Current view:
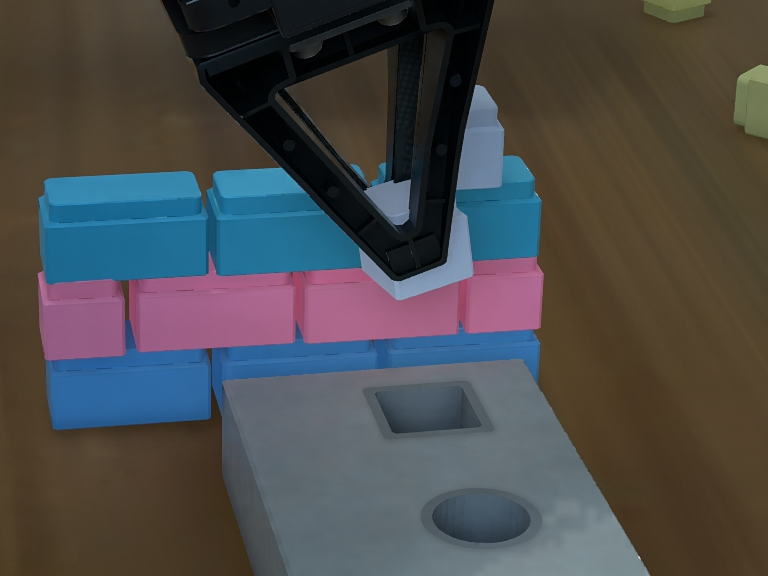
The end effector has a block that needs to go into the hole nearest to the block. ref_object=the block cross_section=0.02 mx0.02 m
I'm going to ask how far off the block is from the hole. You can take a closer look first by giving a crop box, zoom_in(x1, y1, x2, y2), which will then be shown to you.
zoom_in(240, 140, 610, 510)
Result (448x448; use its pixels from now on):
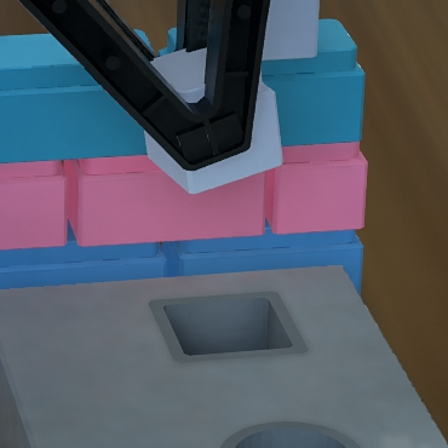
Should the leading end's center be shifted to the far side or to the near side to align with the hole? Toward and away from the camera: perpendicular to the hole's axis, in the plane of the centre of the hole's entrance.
near side
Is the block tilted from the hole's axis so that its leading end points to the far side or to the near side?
far side
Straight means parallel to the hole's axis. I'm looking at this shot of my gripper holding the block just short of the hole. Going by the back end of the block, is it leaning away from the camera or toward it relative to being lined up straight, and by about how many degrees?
Toward the camera, 3°
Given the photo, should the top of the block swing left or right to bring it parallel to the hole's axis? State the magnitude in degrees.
8° right
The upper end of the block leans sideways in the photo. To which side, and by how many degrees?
Left, 8°
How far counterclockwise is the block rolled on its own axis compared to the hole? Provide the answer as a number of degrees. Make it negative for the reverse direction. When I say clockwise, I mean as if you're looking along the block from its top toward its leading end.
13
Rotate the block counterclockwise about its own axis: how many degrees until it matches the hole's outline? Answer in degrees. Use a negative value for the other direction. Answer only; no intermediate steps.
-13
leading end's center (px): (215, 160)
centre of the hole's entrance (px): (227, 326)
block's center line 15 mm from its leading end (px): (206, 91)
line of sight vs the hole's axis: 63°
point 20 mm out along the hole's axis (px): (230, 233)
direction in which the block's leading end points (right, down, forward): [0.12, 0.88, 0.46]
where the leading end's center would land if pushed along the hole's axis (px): (209, 310)
